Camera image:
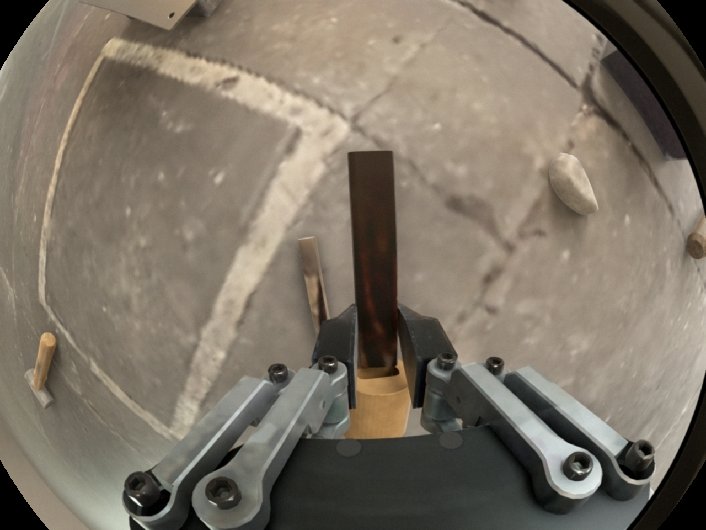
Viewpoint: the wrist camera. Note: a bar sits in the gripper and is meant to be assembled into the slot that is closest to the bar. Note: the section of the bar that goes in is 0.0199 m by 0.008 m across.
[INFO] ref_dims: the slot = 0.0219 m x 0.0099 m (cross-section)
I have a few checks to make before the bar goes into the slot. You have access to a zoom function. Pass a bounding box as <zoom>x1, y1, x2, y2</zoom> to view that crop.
<zoom>280, 220, 460, 400</zoom>
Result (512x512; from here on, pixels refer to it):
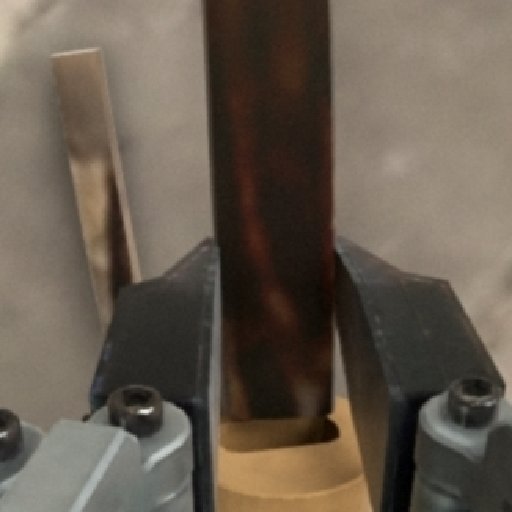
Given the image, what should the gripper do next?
Swing the bar's rear end 5° right, pivoting on its leading end. Roll it 15° counterclockwise, as seen from its rear end. Move the bar 5 mm towards the camera. Then guide it straight in.
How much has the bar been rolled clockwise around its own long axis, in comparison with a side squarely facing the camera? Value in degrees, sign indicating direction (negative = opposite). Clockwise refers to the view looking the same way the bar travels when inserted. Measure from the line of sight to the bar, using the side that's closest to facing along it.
-2
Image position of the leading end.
[278, 407]
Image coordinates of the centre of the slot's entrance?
[277, 432]
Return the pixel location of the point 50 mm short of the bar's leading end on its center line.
[272, 132]
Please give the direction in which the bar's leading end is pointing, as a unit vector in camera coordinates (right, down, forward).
[0.05, 0.98, 0.20]
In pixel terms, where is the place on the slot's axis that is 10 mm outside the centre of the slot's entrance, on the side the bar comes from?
[282, 383]
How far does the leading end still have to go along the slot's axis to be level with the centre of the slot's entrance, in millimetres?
2 mm
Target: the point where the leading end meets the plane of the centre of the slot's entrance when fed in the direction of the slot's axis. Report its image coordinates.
[277, 418]
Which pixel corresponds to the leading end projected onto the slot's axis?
[278, 421]
